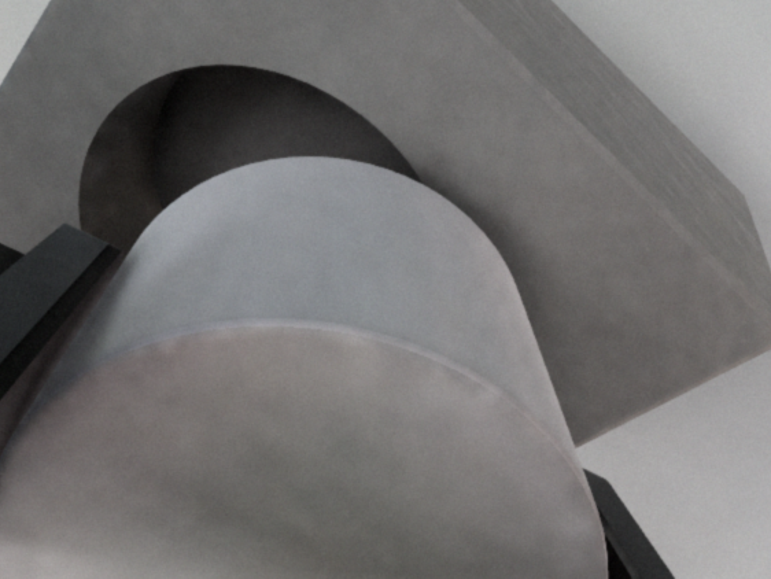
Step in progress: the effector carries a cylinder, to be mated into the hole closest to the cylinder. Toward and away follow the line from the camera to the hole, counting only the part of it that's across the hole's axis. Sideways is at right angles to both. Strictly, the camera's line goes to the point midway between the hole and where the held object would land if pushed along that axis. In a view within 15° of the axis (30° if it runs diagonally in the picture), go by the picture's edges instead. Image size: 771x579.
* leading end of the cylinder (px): [315, 345]
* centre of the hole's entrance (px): [251, 261]
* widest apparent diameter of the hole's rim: 408 px
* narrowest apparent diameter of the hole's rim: 318 px
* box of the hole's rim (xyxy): [78, 65, 453, 422]
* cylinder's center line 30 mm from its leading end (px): [295, 528]
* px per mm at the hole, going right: 6.8
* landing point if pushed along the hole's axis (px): [338, 304]
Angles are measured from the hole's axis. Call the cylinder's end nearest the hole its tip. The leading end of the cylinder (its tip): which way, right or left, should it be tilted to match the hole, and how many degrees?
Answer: Right, 12°
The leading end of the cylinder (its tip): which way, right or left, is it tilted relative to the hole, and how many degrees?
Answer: Left, 12°
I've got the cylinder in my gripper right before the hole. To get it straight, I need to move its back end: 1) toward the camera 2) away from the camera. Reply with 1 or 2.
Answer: 2
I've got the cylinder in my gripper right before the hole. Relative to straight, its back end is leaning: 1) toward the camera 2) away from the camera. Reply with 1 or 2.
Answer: 1
